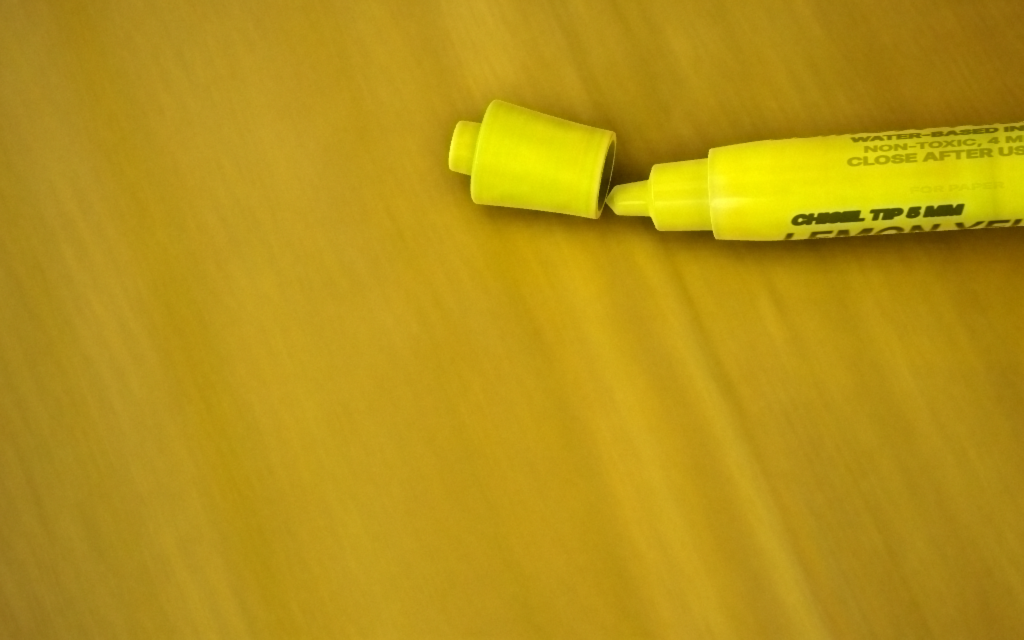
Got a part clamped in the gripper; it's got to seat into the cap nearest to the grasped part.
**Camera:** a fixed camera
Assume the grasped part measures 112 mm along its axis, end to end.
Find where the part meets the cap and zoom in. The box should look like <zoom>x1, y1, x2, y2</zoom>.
<zoom>540, 40, 800, 300</zoom>
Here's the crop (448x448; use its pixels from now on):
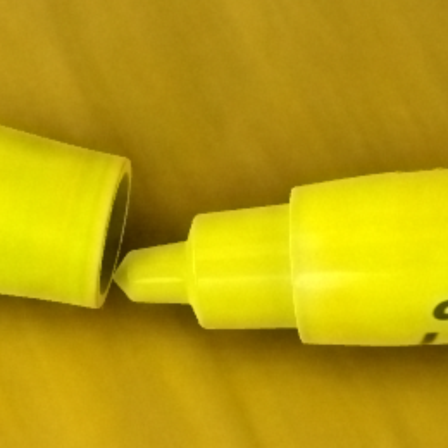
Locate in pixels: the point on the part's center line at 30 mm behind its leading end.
(405, 257)
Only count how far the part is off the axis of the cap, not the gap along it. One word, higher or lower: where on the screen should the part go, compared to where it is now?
higher
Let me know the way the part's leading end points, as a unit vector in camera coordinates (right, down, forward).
[-0.99, 0.06, 0.16]
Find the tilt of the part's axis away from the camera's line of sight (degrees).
82°
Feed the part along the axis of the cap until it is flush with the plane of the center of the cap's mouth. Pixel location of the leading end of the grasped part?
(105, 276)
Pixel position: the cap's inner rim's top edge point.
(126, 171)
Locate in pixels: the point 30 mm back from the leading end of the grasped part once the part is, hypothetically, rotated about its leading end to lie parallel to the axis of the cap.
(400, 335)
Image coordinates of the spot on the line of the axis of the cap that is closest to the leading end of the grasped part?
(120, 235)
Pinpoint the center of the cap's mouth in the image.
(114, 233)
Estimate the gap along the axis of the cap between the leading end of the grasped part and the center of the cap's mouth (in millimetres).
0.7 mm
